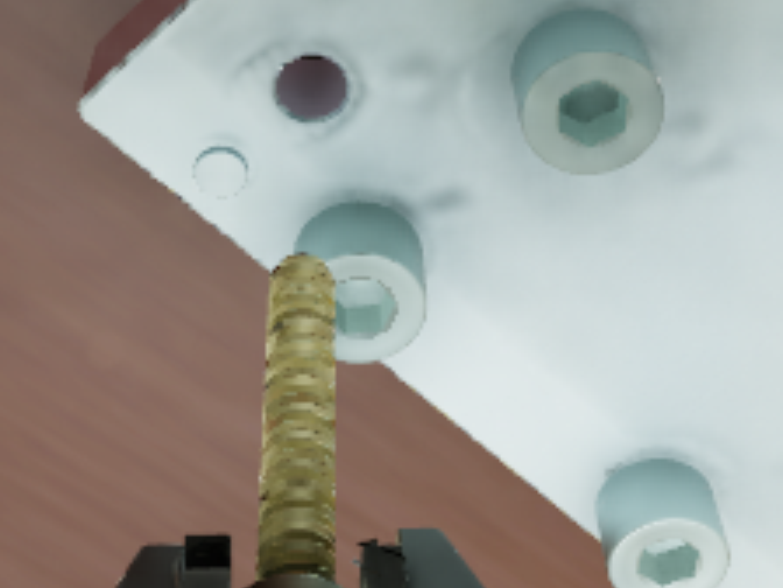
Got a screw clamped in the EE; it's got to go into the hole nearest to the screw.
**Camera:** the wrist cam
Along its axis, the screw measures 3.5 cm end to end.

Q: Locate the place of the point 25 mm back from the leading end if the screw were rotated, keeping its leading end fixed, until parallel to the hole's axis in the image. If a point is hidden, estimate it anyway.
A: [296, 506]
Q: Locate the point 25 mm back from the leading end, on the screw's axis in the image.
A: [297, 545]
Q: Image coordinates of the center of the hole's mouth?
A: [311, 88]
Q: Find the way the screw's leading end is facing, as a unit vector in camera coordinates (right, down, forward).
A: [-0.01, -0.58, 0.81]
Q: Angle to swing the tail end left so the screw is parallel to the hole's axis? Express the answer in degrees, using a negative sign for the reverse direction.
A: 0
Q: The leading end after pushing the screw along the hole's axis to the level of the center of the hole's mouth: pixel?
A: [307, 86]
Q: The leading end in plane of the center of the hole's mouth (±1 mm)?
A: no
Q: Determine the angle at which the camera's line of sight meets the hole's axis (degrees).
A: 28 degrees
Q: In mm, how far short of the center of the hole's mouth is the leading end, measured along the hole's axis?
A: 29.0 mm
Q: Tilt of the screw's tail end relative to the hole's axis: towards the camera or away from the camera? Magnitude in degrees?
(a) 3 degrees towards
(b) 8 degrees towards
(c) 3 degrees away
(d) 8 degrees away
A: d
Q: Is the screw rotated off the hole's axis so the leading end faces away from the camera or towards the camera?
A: towards
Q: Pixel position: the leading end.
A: [302, 270]
